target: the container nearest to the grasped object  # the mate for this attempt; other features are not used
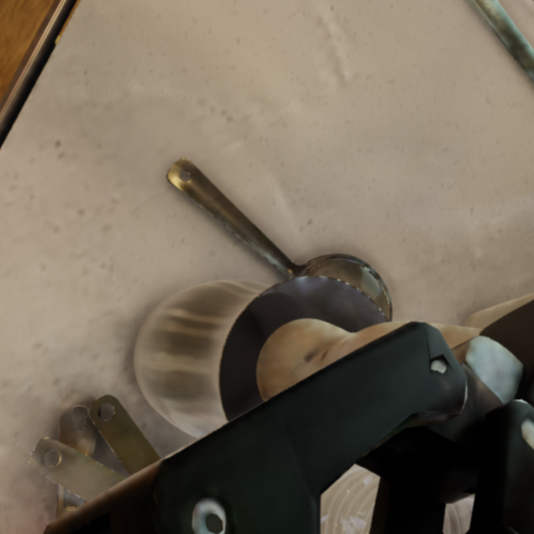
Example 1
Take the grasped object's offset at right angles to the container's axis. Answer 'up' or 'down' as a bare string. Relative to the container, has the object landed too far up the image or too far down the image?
up
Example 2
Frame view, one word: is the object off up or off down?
up
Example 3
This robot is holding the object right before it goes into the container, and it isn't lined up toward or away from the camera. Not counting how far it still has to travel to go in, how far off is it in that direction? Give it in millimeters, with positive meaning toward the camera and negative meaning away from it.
+4.9 mm
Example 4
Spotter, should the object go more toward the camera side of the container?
No
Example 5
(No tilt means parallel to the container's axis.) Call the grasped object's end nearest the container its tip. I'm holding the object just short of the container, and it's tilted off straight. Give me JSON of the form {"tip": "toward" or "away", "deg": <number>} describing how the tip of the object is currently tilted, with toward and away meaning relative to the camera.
{"tip": "away", "deg": 5.8}
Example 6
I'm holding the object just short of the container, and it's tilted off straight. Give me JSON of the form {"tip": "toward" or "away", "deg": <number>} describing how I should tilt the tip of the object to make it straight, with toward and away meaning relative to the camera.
{"tip": "toward", "deg": 5.8}
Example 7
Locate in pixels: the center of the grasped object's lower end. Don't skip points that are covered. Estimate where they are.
(306, 371)
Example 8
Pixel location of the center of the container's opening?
(314, 374)
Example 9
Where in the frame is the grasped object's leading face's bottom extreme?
(298, 424)
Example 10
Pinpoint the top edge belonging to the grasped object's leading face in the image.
(314, 319)
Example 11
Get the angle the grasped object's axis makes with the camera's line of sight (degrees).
18.0
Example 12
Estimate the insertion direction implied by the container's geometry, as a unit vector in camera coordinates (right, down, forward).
[-0.39, 0.08, 0.92]
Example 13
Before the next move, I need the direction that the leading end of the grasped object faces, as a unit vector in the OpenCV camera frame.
[-0.29, 0.09, 0.95]
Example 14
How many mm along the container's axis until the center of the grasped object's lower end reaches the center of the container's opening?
2.9 mm
